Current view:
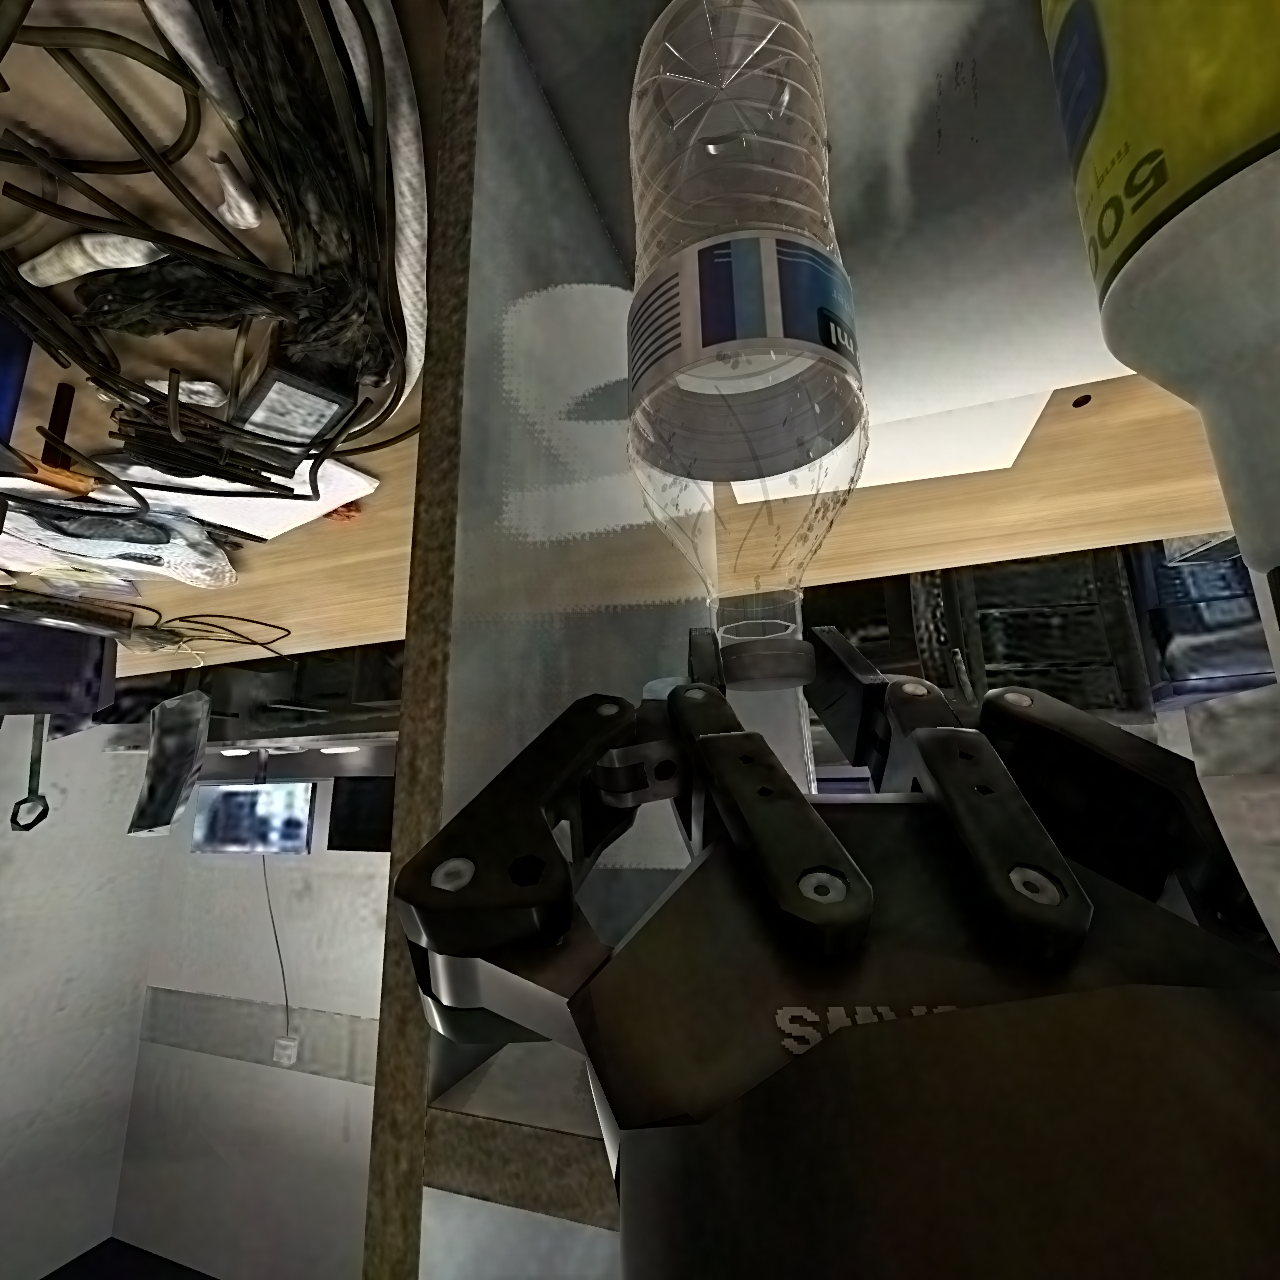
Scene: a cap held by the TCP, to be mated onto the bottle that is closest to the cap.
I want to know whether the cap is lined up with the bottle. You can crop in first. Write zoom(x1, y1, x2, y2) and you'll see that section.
zoom(690, 550, 860, 720)
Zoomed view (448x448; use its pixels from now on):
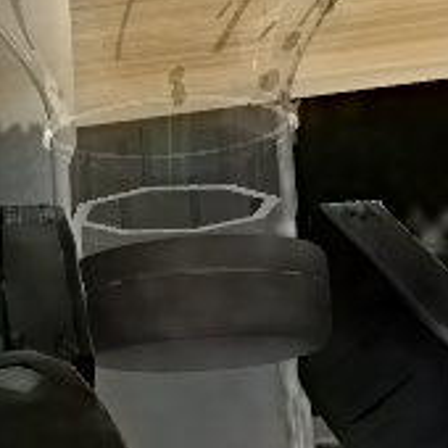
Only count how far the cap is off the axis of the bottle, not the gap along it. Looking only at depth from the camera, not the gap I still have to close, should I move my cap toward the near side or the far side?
Toward the near side.
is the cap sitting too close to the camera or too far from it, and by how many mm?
too far from the camera, 6.1 mm
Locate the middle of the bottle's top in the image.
(173, 210)
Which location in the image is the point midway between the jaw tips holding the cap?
(181, 283)
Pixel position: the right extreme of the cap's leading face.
(326, 253)
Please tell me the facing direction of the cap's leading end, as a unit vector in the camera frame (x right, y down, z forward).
[-0.03, -0.97, 0.24]
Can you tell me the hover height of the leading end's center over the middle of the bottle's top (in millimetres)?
4.3
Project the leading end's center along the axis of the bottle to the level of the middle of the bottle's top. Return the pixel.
(191, 223)
